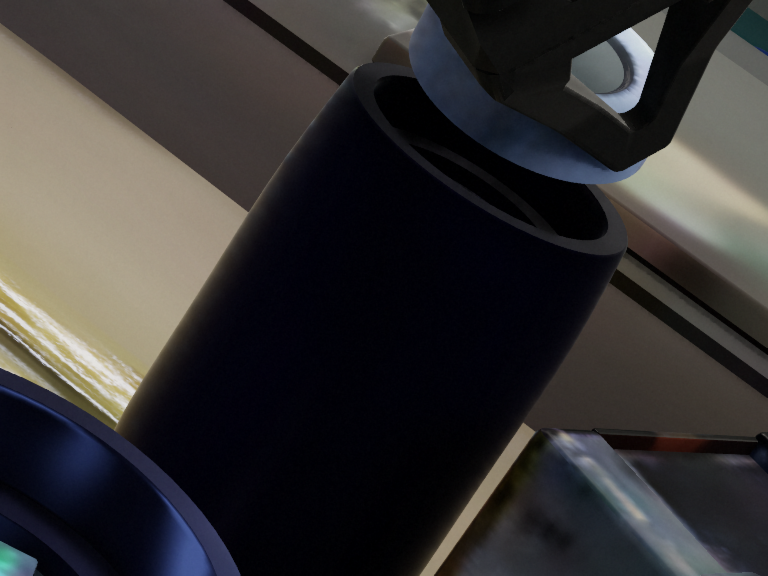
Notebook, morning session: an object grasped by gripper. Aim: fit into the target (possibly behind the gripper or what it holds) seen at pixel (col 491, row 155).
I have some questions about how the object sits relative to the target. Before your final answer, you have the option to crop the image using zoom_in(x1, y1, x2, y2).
zoom_in(280, 0, 750, 470)
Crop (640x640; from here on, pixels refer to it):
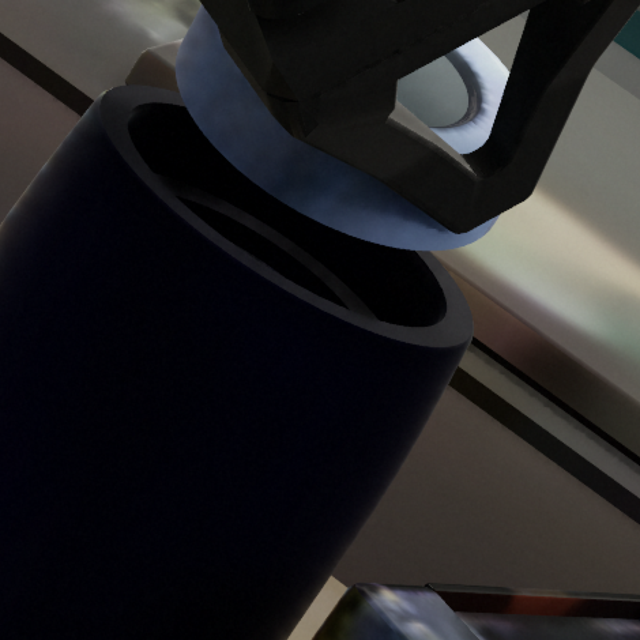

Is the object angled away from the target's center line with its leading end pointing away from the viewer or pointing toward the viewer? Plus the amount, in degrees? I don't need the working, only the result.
Away, 14 degrees

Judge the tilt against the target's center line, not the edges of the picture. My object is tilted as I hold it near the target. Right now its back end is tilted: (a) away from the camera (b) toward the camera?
b

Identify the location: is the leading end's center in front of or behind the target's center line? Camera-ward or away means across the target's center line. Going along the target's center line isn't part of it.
Behind

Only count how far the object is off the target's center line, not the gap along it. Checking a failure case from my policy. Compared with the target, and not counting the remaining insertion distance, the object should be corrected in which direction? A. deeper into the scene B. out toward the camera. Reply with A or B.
B

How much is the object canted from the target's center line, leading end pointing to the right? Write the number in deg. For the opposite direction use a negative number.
3

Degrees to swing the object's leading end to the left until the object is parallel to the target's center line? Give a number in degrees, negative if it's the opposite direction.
3

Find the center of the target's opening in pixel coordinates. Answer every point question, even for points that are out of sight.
[288, 211]

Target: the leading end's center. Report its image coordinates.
[340, 129]

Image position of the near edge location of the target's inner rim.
[256, 259]

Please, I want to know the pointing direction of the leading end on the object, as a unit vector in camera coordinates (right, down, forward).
[-0.40, 0.71, 0.58]

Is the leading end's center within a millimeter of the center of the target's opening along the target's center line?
No

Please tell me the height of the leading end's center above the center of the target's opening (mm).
15.8 mm

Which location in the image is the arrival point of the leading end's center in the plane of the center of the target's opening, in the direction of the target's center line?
[289, 206]
